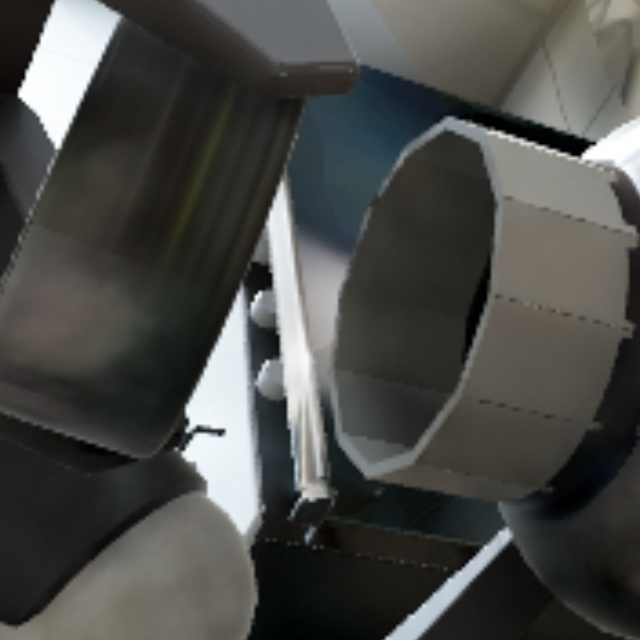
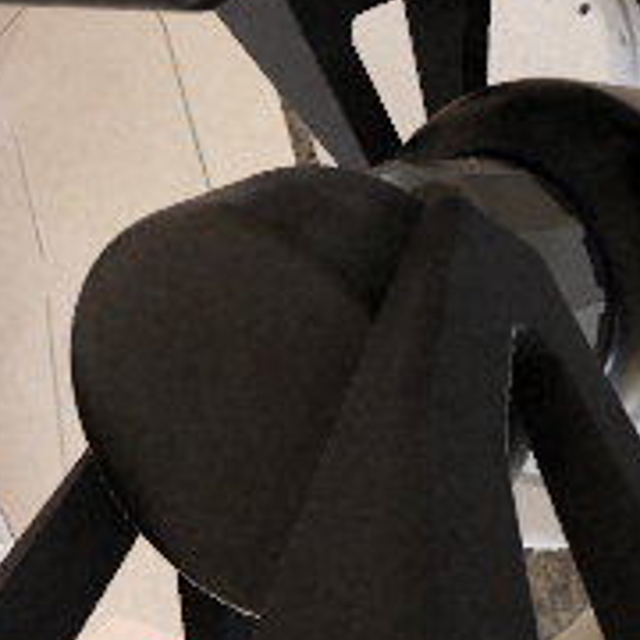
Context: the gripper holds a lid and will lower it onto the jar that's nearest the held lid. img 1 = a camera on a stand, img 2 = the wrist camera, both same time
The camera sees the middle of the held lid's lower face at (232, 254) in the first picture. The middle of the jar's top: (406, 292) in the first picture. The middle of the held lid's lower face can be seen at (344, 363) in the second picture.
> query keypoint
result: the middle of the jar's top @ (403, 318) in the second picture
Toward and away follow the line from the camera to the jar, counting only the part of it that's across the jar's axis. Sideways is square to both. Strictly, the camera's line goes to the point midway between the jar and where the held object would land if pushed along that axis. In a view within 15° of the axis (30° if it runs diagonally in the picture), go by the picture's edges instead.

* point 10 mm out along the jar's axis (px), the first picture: (324, 272)
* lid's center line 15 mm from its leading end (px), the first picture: (99, 205)
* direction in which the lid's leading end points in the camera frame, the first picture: [0.89, 0.38, 0.24]
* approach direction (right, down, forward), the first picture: [0.85, 0.28, 0.45]
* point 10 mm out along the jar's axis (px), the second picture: (356, 328)
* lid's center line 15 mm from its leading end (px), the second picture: (269, 415)
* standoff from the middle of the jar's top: 19 mm
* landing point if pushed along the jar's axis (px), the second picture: (435, 339)
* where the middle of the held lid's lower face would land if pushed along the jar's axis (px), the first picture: (387, 292)
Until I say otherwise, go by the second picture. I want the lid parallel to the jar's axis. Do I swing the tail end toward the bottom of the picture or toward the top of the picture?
up
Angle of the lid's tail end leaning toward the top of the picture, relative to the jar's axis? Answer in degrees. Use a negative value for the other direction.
-13
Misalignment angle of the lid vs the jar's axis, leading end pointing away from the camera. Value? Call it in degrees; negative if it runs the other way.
3
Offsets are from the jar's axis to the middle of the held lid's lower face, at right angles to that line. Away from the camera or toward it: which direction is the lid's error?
Toward the camera.
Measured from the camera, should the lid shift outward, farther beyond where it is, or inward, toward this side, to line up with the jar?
Outward
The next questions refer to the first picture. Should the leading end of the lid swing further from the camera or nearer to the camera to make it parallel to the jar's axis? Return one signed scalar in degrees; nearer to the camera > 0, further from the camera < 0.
-11
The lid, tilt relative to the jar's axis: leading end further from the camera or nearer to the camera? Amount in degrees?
nearer, 11 deg
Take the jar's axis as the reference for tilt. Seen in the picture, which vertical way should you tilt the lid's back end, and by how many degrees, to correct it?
Down, 6°
